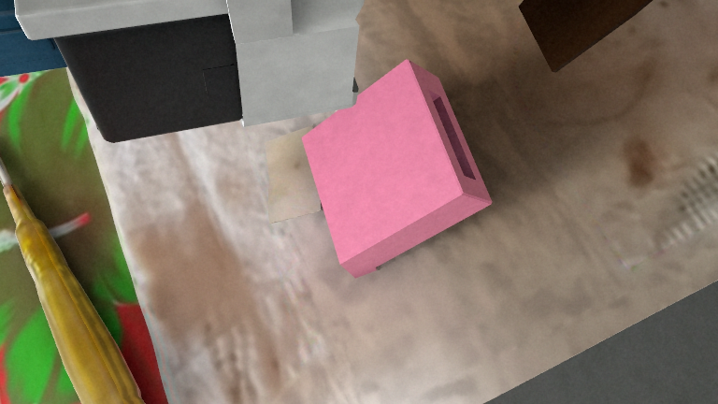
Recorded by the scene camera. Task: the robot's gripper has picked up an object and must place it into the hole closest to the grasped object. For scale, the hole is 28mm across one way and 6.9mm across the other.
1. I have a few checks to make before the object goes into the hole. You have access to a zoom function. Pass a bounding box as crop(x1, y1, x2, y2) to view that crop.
crop(290, 0, 620, 330)
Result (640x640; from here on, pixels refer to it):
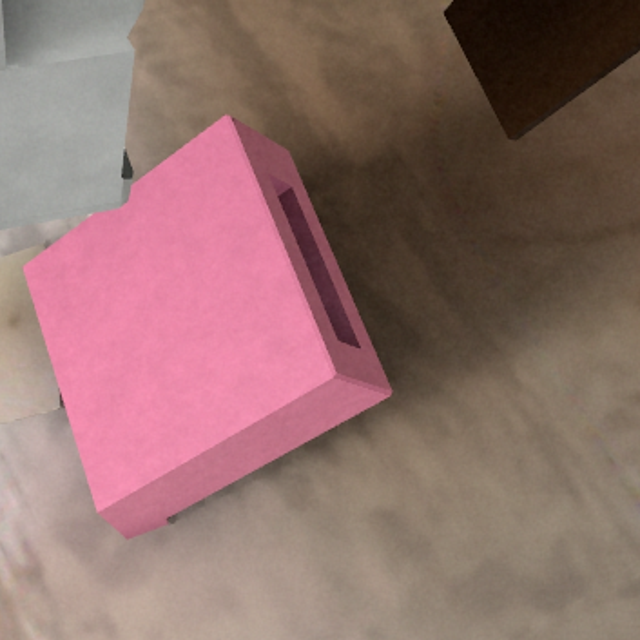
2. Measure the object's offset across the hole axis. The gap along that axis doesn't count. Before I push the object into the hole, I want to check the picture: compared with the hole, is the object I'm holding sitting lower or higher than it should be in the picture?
higher
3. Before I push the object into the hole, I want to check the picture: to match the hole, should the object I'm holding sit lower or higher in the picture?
lower
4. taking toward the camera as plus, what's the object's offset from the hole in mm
+13 mm
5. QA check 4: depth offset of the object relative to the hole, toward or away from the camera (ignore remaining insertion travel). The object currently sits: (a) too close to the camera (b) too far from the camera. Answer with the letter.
a
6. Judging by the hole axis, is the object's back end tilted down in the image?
no
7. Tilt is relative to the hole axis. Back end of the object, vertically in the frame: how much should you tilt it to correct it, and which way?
8°, down
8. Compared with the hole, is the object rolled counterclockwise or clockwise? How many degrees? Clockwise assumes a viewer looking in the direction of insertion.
0°
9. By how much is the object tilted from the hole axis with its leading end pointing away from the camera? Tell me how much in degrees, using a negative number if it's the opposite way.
+16
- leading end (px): (478, 75)
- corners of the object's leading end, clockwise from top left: (442, 11), (450, 13), (516, 141), (508, 140)
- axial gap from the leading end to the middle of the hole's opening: 33 mm
